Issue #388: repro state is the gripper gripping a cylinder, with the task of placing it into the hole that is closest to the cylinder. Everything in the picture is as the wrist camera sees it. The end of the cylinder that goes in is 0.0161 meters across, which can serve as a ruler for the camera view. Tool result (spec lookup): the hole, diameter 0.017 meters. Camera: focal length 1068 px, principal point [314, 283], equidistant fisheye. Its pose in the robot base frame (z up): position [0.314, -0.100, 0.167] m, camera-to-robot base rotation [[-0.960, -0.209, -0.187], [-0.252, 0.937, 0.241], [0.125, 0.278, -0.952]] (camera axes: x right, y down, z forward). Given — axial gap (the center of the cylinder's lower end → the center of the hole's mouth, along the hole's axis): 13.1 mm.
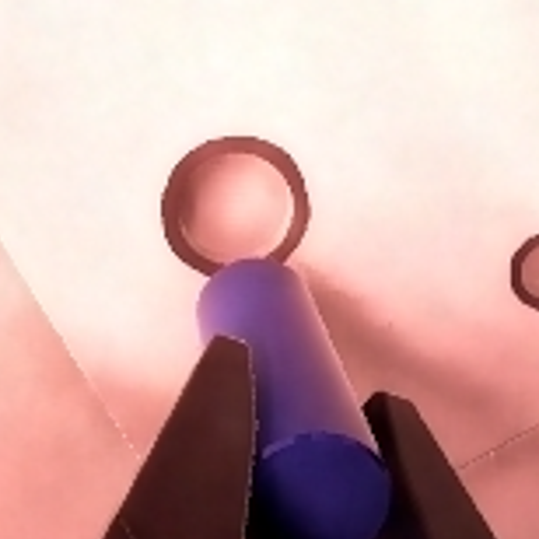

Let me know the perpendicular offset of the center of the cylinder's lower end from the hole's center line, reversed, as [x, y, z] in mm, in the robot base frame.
[4.5, -10.6, 0.0]
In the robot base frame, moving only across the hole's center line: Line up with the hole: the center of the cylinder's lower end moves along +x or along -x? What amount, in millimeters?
+x, 4 mm
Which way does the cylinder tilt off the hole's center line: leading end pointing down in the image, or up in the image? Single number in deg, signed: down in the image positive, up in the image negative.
-5
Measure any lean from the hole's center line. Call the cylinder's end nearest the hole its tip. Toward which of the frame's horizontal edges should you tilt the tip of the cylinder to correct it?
Toward the bottom edge
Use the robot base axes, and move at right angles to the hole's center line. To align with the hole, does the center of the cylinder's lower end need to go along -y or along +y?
-y
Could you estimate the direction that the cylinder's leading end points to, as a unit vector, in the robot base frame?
[0.06, -0.07, -1.00]
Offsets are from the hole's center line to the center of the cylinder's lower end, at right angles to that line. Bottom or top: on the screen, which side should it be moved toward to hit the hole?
top
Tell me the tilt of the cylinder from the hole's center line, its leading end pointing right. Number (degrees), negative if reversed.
-2
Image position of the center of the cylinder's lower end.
[254, 310]
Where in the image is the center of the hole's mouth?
[235, 210]
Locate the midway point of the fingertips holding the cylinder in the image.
[279, 390]
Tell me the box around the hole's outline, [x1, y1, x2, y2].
[177, 152, 293, 266]
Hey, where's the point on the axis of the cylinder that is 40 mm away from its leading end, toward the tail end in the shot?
[298, 455]
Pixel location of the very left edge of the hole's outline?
[176, 212]
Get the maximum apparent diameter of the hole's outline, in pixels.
117 px
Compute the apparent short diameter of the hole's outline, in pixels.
111 px
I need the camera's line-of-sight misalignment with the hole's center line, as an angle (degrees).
13°
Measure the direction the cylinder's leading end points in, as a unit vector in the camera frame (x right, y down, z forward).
[-0.17, -0.35, 0.92]
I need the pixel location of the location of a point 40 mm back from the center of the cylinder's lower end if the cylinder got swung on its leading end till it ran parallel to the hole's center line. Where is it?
[282, 429]
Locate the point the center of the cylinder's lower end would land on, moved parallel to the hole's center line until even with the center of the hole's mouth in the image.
[247, 284]
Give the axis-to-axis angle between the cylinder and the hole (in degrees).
5°
